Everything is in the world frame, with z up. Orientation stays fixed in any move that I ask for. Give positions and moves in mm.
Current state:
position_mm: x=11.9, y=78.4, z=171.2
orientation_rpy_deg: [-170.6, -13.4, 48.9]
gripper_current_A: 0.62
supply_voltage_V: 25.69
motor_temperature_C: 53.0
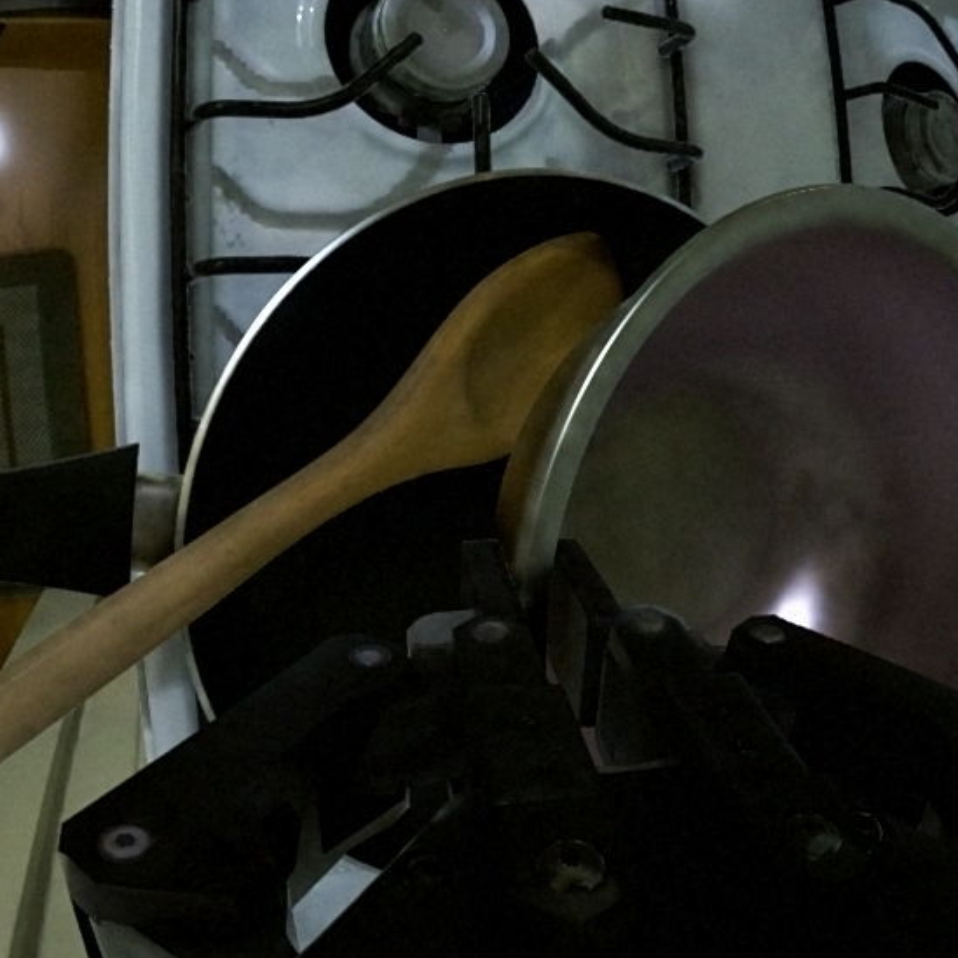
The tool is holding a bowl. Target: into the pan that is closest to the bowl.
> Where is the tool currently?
x=11.9, y=78.4, z=171.2

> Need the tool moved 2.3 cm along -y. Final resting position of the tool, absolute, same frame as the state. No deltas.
x=11.9, y=55.4, z=171.2
